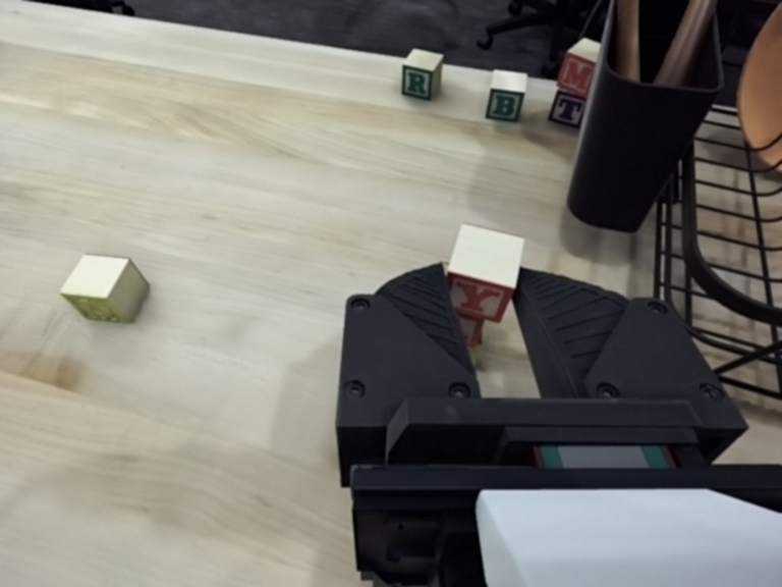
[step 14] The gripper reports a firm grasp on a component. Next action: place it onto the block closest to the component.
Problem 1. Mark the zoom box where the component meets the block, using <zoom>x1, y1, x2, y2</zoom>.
<zoom>410, 210, 570, 370</zoom>
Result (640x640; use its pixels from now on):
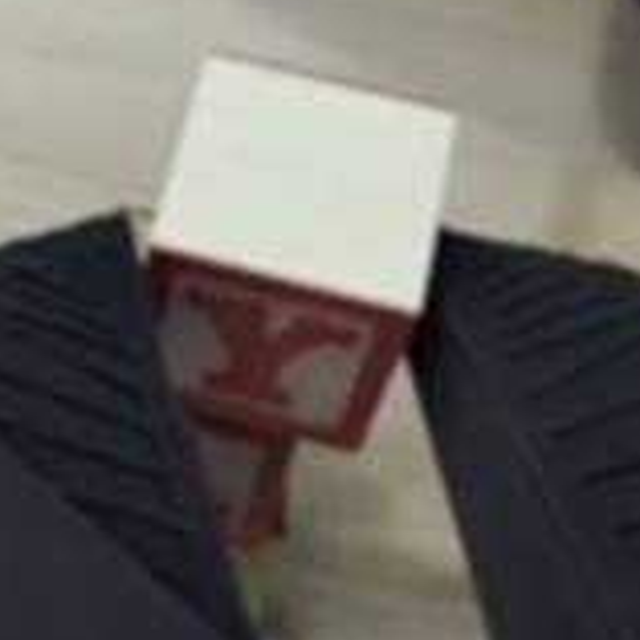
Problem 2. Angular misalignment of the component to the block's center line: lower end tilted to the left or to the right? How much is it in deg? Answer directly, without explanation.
1° left
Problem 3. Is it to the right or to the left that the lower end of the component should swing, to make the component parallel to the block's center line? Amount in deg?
1° right
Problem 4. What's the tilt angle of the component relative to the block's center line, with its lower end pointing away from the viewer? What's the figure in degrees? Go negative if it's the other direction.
+1
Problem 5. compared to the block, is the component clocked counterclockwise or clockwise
clockwise
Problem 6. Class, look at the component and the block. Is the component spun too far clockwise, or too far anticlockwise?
clockwise
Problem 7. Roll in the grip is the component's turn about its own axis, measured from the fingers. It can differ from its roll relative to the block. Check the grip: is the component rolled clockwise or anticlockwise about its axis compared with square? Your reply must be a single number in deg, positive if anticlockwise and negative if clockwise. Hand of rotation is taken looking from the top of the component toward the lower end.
-18
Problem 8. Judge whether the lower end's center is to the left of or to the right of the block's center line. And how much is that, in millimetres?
7 mm right
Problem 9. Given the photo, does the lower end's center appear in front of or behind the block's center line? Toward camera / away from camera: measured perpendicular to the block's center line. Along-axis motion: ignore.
in front
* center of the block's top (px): (201, 316)
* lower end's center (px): (261, 323)
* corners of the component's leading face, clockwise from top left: (173, 203), (398, 260), (357, 456), (117, 390)
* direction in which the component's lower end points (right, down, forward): [-0.02, 0.56, 0.83]
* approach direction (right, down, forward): [0.00, 0.57, 0.82]
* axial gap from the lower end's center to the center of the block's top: 4 mm
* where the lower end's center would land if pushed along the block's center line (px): (256, 343)
